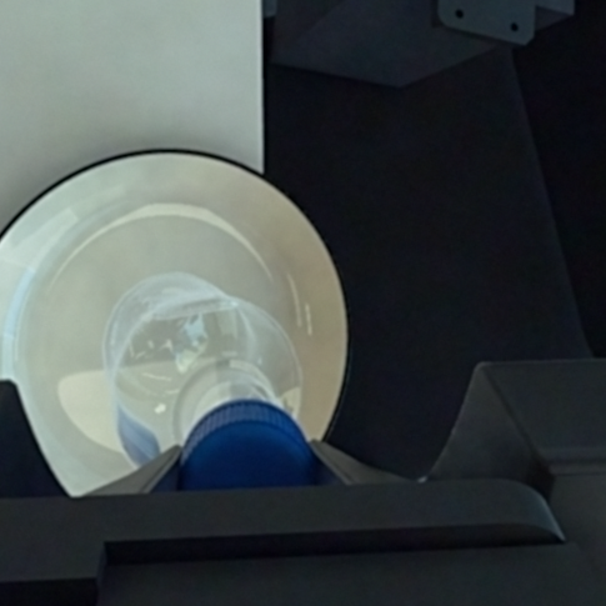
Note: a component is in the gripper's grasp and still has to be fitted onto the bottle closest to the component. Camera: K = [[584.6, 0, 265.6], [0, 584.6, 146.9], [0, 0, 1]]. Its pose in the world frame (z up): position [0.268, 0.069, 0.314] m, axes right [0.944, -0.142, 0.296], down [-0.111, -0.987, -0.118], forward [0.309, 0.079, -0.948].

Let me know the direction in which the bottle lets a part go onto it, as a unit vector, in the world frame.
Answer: [0.00, 0.00, -1.00]
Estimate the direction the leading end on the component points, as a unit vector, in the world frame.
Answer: [0.24, -0.03, -0.97]
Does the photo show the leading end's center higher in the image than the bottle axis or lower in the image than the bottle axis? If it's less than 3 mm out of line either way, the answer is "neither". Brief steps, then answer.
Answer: Leading end at (245, 466), bottle at (241, 435)
Gap along the axis ≈ 14.2 mm
Pushed straight on, it lands at (231, 444)
Its miss has a component of 8.0 px down in the image
Scale that way ≈ 3.96 px/mm
Offset = 8.0 / 3.96 = 2.0 mm
Final answer: neither
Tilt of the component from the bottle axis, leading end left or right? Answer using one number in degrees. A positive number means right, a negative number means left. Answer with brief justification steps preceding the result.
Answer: Leading end at (245, 466)
10 mm back along its center line: (246, 485)
If it were straight, that would be at (257, 483)
The difference has a component of 10.5 px left
At about 4.3 px/mm, that's 10.5 / 4.3 = 2.4 mm
Its tail end leans asin(2.4 / 10) = 14° that way, so its leading end points right
Final answer: 14
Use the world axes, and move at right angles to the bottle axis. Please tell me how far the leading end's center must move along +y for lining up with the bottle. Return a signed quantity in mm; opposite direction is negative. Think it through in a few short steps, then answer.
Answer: Move right ≈ 2.7 mm, along [0.99, -0.15, 0.00]
Move down in the image ≈ -2.0 mm, along [-0.15, -0.99, 0.00]
y: 2.7 × -0.15 + -2.0 × -0.99 = 1.6 mm
Final answer: 1.6
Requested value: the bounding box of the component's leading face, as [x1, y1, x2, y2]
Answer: [179, 397, 311, 536]
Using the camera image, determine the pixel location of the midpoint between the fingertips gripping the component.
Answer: (242, 456)
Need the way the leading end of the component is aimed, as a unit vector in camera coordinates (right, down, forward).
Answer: [-0.05, 0.12, 0.99]
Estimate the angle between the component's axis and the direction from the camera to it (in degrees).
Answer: 22
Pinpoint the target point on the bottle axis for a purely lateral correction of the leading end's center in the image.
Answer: (256, 456)
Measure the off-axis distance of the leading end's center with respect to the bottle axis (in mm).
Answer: 3.4
